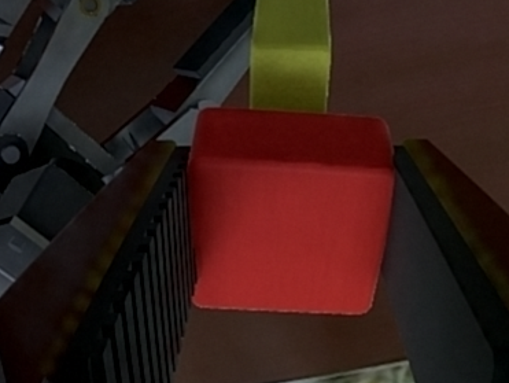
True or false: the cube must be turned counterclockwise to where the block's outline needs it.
True
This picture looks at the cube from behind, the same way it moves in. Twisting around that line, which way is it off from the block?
Clockwise.
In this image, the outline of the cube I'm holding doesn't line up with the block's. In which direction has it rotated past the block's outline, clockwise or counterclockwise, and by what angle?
Clockwise, 2°.
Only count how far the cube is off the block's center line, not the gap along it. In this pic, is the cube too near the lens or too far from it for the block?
Too far
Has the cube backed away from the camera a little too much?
Yes
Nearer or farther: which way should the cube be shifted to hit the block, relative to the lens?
Nearer
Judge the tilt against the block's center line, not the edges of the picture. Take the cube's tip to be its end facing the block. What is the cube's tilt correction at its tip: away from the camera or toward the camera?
The tip needs 4° toward the camera.
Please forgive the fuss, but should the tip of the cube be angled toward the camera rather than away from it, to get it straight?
Yes
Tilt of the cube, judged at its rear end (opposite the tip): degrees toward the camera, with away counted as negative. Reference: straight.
4°
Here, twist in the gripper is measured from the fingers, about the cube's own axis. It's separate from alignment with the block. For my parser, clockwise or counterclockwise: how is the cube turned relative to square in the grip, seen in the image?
clockwise
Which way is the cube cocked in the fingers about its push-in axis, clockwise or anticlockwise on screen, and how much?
clockwise, 4°
